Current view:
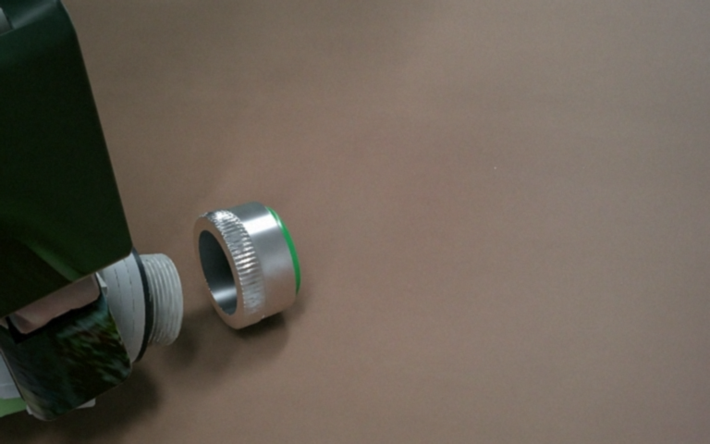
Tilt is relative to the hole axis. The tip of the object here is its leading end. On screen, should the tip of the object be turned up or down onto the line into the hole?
up
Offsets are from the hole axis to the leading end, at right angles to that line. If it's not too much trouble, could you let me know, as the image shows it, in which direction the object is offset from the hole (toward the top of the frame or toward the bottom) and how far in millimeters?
Toward the bottom of the frame, 2 mm
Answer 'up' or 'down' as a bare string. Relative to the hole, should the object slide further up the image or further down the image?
up
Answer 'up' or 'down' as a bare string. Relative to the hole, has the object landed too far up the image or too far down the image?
down
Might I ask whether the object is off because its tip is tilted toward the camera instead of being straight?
No
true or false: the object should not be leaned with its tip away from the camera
true
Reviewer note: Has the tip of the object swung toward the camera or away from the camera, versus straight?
The tip has swung 8° away from the camera.
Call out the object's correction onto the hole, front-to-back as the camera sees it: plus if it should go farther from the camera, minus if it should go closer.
+7 mm
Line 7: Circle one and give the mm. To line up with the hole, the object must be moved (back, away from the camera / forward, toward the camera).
Back, away from the camera, 7 mm
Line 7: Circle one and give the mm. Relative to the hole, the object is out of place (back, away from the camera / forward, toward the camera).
Forward, toward the camera, 7 mm
